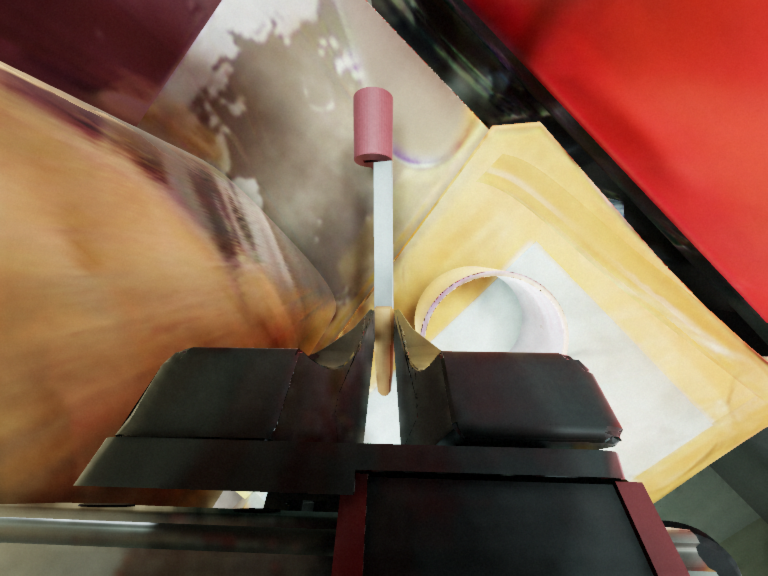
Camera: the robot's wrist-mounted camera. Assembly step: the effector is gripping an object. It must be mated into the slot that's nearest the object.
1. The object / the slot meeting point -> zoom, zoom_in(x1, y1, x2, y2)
zoom_in(330, 130, 430, 230)
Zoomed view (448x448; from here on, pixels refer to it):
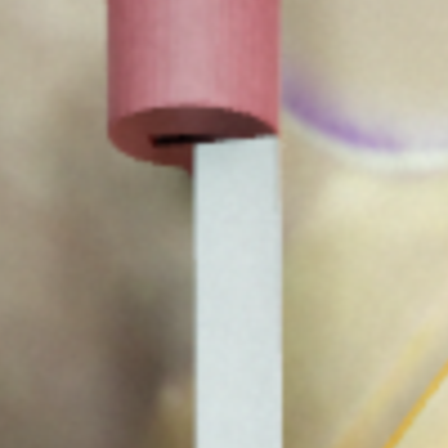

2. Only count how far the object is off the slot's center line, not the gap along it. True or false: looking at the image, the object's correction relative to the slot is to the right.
False

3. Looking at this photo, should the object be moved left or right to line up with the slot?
It should be moved left.

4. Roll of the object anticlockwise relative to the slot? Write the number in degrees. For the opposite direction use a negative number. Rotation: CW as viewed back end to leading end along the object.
1

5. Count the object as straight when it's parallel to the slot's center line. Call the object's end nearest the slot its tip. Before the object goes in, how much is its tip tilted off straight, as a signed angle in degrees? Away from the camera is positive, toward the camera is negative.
+10°

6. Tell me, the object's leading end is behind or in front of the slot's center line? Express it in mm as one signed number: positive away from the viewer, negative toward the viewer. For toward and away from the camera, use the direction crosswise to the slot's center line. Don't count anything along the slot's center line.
-5

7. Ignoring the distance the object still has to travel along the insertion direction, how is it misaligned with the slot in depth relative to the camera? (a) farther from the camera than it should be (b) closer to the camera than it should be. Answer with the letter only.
b

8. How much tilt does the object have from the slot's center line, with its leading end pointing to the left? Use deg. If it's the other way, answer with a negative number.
0

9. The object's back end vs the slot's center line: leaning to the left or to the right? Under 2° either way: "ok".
ok

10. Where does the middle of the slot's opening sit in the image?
[193, 139]

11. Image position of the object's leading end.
[237, 143]

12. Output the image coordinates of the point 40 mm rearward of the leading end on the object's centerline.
[238, 431]

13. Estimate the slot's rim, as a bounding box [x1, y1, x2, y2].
[146, 132, 240, 146]

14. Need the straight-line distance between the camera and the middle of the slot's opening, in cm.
17.6 cm

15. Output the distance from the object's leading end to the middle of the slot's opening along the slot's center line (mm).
2 mm

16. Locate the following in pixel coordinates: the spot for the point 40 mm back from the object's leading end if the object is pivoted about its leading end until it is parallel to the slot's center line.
[235, 440]

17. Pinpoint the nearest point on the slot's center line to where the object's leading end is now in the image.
[193, 156]

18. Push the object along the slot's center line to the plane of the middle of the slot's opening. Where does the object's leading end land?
[237, 126]
